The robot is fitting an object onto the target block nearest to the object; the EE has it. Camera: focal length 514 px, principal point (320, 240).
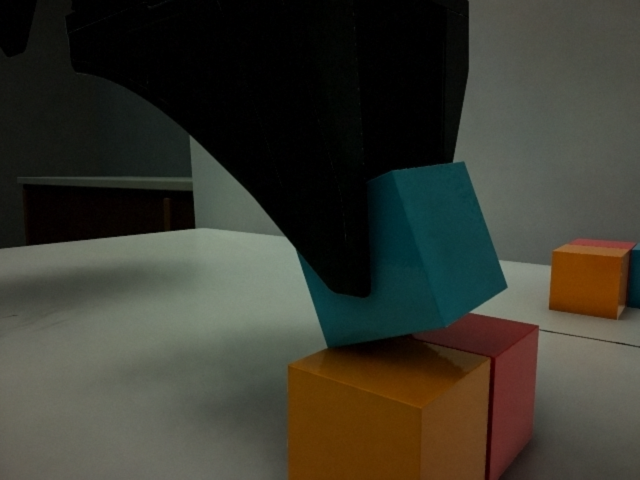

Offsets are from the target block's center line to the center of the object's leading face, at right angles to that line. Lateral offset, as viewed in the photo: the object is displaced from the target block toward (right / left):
Right
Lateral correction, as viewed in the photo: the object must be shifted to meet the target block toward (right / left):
Left
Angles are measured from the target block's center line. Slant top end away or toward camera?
toward
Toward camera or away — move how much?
14 mm toward the camera.
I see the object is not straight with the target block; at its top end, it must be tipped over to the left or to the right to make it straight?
It must be tipped to the right.
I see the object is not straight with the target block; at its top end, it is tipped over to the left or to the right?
It is tipped to the left.
